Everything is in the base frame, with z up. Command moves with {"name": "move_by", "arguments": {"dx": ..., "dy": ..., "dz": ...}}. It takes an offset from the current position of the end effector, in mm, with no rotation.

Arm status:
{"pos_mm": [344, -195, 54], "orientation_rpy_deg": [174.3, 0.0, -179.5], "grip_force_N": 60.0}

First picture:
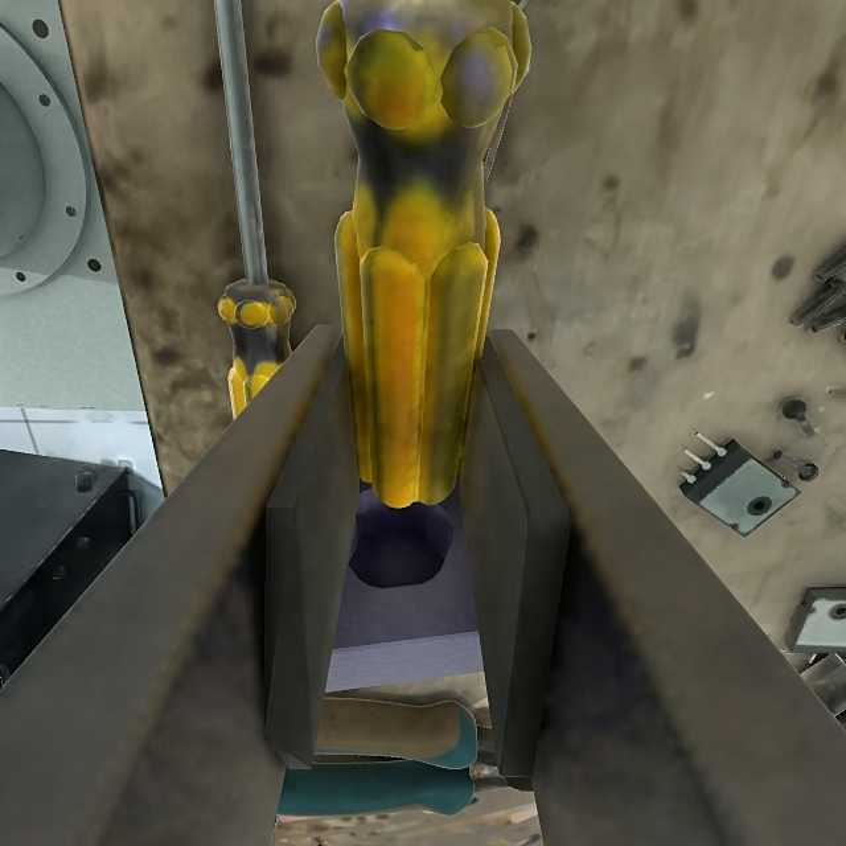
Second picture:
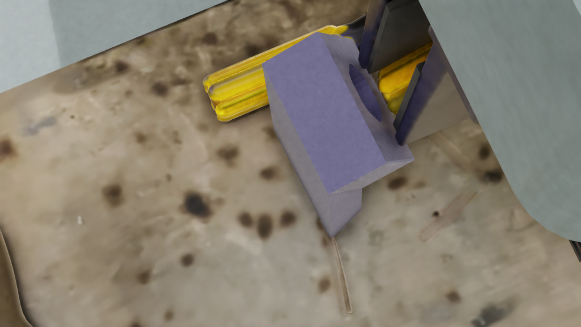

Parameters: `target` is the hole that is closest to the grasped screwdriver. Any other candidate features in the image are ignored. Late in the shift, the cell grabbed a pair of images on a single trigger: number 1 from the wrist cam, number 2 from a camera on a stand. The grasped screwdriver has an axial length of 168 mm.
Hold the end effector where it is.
{"name": "move_by", "arguments": {"dx": 0, "dy": 0, "dz": 0}}
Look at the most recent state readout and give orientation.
[174.3, 0.0, -179.5]
